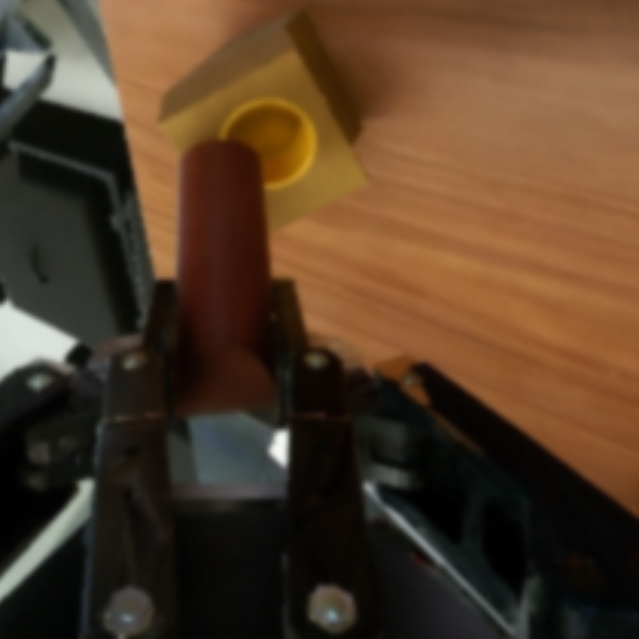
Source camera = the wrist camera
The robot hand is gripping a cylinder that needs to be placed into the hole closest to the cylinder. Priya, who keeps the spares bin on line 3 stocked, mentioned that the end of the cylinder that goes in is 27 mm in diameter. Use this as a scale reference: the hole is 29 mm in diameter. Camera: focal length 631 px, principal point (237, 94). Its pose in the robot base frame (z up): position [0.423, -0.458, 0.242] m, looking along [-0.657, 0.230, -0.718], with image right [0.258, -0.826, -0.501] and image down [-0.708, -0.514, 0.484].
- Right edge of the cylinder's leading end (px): (262, 161)
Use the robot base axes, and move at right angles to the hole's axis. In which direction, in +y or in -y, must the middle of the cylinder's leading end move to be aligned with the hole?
-y
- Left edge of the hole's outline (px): (224, 151)
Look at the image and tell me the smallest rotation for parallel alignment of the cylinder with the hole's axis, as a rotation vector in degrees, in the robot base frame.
[-6, 22, 15]
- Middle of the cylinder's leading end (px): (221, 165)
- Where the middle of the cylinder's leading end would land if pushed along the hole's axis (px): (220, 156)
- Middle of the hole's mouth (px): (267, 145)
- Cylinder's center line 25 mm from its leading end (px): (222, 232)
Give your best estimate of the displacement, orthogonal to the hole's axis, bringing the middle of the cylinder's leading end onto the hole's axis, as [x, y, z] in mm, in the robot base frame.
[7.1, -11.1, -9.4]
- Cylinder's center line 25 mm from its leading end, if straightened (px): (223, 202)
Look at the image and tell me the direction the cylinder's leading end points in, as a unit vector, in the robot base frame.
[0.04, 0.56, -0.83]
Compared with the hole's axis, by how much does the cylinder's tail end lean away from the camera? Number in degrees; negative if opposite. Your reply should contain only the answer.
26.8
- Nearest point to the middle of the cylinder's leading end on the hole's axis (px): (269, 153)
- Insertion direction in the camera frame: [-0.05, -0.32, 0.95]
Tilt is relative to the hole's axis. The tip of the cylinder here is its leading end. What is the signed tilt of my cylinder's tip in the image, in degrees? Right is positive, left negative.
4.1°
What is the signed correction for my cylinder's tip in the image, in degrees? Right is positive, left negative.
-4.1°
